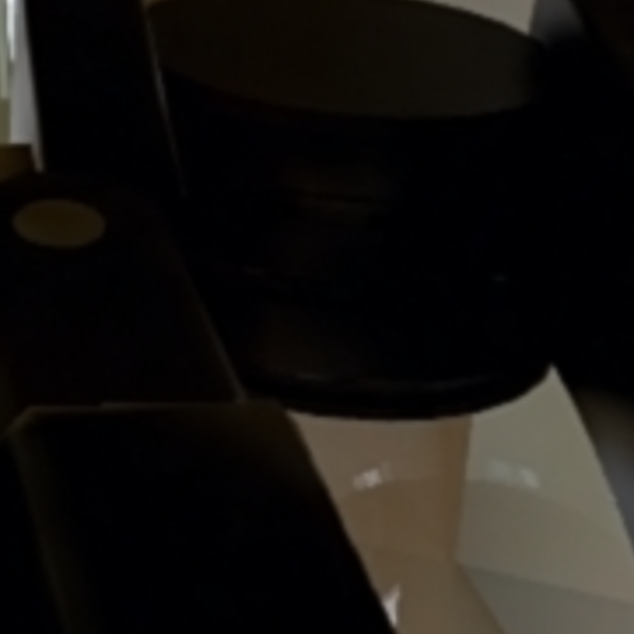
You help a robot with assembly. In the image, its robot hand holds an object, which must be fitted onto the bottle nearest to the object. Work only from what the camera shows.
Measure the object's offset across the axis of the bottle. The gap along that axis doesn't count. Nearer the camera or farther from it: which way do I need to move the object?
Farther from it.

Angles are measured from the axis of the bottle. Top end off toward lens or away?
away

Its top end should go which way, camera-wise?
Toward the camera.

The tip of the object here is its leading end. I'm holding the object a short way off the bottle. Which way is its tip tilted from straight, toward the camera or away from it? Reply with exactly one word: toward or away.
toward

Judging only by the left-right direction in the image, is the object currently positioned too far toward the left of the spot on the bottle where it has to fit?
No

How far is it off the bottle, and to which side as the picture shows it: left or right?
2.1 mm to the right
